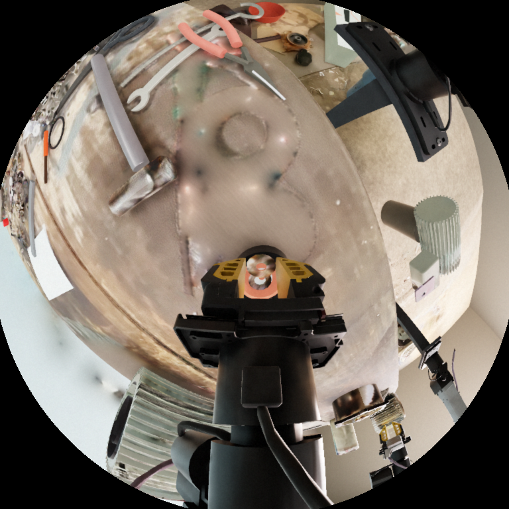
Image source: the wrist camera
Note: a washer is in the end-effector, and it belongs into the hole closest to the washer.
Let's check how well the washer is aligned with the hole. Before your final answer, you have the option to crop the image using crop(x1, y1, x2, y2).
crop(170, 190, 310, 330)
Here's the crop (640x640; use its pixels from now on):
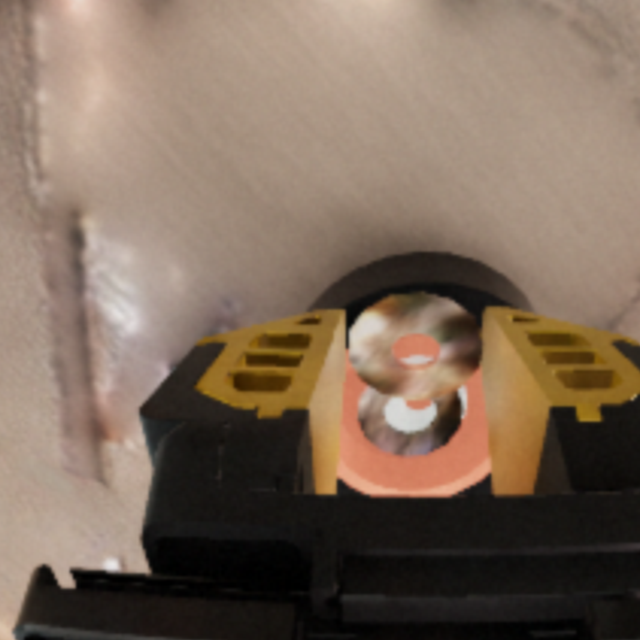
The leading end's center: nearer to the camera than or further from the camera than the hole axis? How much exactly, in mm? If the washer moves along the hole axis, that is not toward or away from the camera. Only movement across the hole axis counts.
22.0 mm nearer
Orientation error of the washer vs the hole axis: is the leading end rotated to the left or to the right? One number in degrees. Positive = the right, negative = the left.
+2
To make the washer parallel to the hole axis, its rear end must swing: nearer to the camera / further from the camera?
Nearer
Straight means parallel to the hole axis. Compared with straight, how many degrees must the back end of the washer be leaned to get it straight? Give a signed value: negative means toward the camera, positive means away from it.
-12°
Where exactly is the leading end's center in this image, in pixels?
(415, 345)
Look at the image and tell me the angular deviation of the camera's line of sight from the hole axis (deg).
33
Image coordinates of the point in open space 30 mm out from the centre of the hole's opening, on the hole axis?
(423, 495)
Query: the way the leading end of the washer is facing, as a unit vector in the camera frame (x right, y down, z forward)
[0.00, -0.60, 0.80]
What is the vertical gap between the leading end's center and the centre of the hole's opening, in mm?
4.2
